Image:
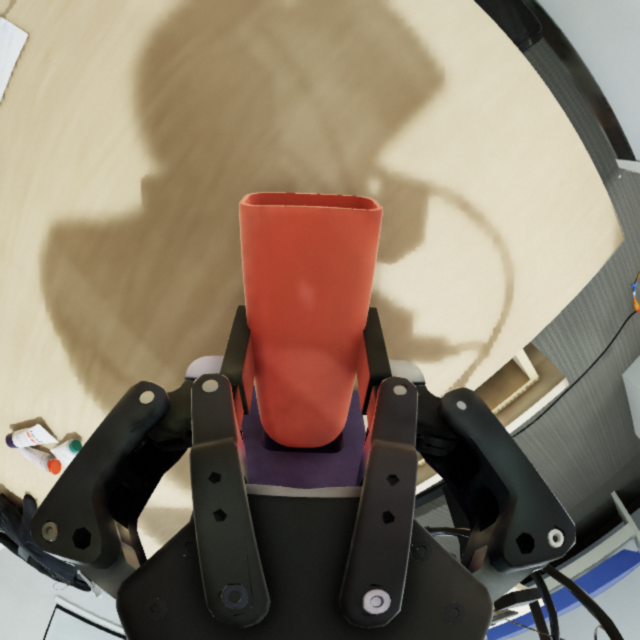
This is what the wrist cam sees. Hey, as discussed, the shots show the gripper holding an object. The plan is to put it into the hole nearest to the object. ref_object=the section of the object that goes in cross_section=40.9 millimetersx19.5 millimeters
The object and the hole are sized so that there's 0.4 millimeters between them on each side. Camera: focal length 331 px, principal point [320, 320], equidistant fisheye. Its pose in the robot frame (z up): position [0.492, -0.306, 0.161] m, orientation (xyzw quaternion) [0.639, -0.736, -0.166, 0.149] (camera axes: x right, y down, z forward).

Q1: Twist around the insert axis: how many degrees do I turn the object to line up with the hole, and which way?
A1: 2.2°, clockwise
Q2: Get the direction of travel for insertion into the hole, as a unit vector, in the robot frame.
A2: [-0.98, 0.19, 0.00]
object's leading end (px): [303, 435]
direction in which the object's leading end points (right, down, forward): [-0.05, 0.83, 0.55]
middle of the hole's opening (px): [302, 437]
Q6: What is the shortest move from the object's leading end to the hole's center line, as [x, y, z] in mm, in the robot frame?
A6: [0.1, 0.3, -0.1]
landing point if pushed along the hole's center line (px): [303, 438]
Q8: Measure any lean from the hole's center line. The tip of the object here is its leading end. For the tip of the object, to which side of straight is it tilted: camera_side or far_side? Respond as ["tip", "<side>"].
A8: ["tip", "far_side"]
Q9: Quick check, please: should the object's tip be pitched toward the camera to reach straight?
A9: Yes
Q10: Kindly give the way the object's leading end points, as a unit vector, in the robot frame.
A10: [-0.97, 0.19, -0.14]
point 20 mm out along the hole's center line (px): [303, 409]
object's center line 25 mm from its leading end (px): [304, 403]
